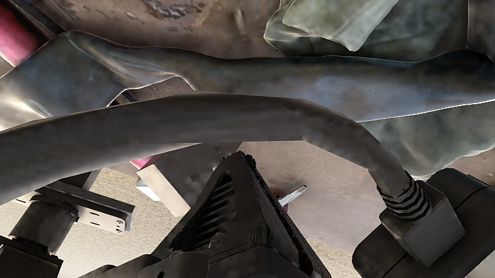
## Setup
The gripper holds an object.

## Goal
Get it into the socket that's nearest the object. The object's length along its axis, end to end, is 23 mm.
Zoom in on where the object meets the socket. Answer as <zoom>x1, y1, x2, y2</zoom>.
<zoom>150, 130, 250, 230</zoom>
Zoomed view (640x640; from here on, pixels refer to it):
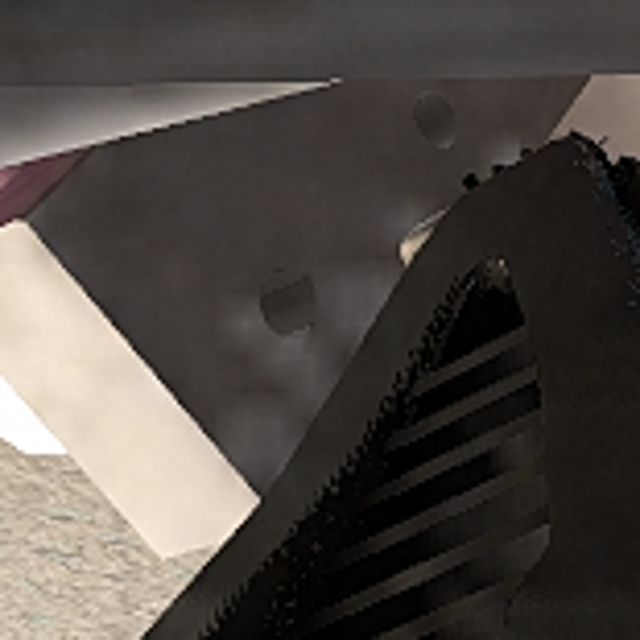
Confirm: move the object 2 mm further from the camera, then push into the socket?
Yes. It's already straight, so go ahead.
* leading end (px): (414, 251)
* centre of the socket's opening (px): (290, 301)
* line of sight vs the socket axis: 42.7°
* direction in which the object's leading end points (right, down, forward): [-0.73, 0.32, 0.60]
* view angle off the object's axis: 45.1°
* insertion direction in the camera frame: [-0.74, 0.33, 0.58]
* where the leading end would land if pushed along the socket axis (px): (275, 307)
